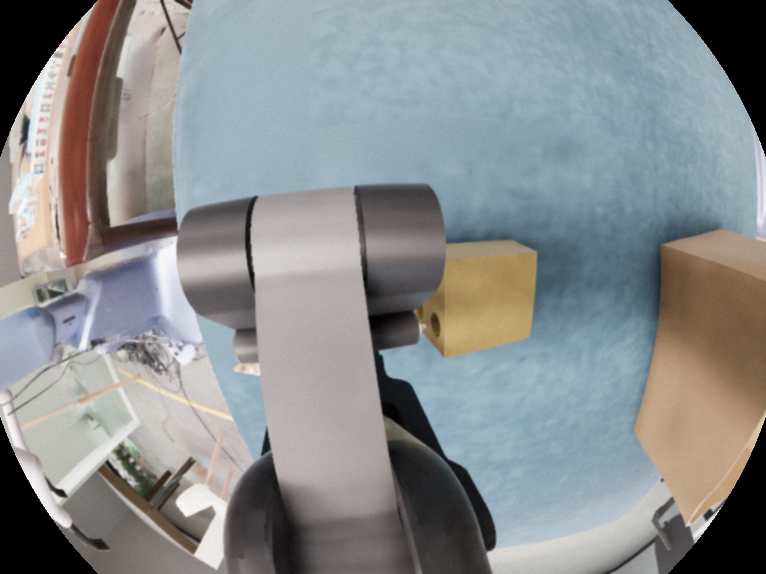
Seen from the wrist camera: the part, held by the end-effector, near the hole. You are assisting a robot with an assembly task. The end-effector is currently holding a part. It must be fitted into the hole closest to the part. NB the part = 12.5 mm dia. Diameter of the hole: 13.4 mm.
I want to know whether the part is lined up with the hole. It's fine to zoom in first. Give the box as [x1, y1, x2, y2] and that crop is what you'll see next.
[390, 270, 490, 370]
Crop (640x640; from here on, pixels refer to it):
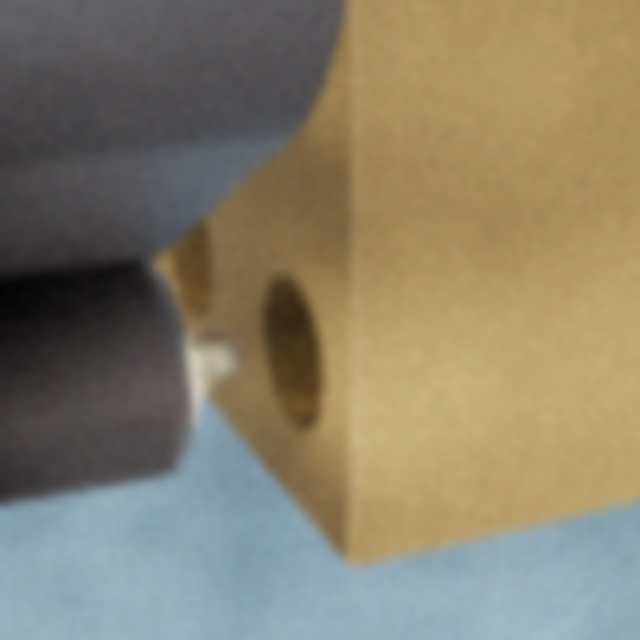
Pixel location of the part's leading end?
(227, 352)
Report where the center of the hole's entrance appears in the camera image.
(292, 352)
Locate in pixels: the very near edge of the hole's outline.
(320, 347)
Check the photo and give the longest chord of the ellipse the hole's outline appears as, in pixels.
158
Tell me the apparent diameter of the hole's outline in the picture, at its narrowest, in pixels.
54
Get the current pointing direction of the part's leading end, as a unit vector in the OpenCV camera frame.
[0.91, -0.17, 0.39]
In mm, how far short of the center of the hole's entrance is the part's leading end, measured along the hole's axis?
6.6 mm
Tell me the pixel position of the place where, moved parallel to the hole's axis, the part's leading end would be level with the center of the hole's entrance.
(301, 340)
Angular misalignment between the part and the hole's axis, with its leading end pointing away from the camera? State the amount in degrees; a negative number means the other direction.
12
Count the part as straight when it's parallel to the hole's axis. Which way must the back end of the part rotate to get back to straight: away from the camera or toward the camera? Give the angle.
Away from the camera, 12°
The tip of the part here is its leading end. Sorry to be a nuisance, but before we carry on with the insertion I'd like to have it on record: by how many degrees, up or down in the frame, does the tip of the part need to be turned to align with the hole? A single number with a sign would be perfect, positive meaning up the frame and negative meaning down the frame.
-5°
